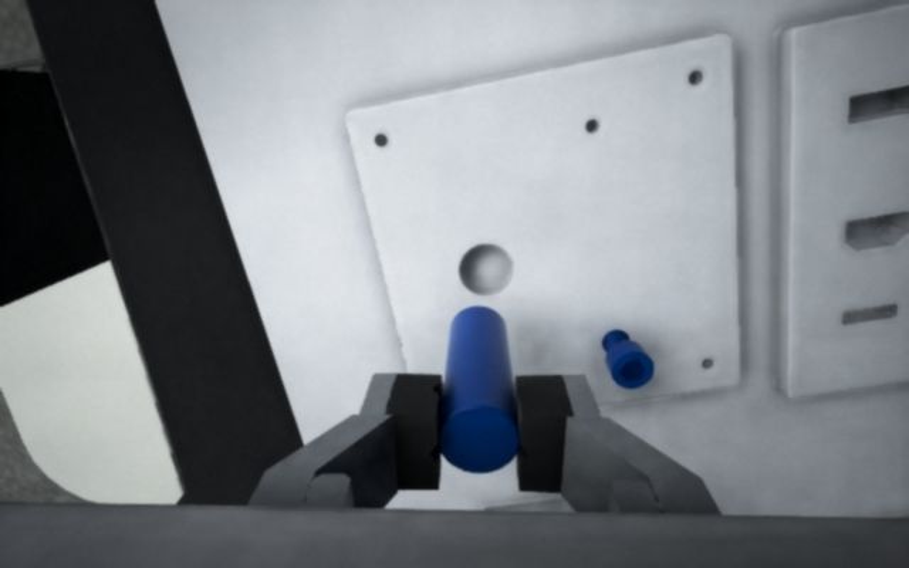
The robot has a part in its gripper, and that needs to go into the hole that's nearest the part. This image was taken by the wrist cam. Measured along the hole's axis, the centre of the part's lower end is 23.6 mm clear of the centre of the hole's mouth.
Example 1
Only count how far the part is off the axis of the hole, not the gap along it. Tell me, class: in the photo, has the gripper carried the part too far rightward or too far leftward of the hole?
It has carried it too far leftward.
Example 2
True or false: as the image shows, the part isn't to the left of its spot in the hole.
False
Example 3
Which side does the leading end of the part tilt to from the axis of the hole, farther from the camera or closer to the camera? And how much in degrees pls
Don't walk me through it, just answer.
1° closer
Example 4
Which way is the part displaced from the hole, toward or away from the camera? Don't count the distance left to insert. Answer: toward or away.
away
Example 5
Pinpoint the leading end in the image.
[478, 331]
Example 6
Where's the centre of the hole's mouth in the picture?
[486, 270]
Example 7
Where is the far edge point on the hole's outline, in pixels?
[487, 296]
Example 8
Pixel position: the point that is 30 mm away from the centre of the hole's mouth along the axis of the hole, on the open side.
[488, 305]
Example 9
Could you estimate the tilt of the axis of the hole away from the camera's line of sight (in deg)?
18
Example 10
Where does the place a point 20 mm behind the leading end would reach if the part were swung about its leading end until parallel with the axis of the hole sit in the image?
[478, 365]
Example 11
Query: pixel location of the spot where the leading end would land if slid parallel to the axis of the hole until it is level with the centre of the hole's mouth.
[477, 301]
